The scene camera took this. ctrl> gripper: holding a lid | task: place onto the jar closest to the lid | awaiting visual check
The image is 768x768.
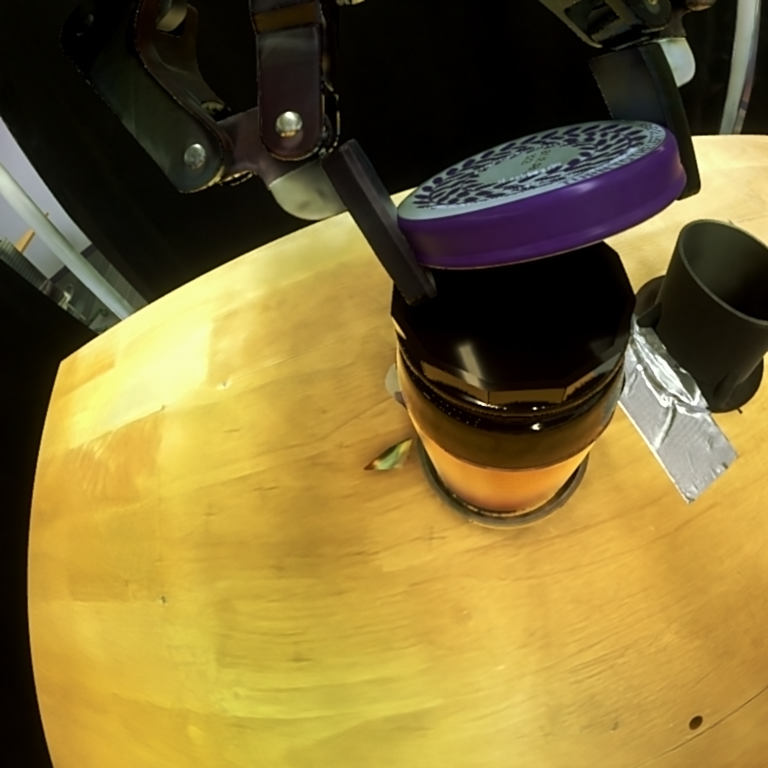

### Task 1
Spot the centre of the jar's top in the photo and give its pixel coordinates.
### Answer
(512, 278)
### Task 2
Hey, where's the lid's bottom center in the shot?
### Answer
(539, 194)
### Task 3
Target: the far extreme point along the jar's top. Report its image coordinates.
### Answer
(516, 204)
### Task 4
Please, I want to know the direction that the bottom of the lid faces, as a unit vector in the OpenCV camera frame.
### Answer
[0.47, 0.70, 0.53]
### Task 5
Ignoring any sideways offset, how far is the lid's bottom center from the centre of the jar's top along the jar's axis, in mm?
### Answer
16 mm
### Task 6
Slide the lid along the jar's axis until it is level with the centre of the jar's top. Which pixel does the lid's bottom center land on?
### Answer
(538, 246)
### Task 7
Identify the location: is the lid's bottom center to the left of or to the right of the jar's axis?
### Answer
right
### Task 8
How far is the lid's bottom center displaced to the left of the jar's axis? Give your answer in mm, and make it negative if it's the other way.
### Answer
-6
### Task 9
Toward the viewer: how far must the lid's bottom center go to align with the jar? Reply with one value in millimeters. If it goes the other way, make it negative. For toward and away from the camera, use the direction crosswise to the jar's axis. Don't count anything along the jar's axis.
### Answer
12
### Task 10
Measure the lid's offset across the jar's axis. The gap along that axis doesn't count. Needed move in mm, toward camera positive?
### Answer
12 mm
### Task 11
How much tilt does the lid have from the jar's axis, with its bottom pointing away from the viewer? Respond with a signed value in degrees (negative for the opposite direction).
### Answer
-17
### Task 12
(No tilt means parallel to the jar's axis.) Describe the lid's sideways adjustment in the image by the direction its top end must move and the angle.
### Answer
Right, 19°
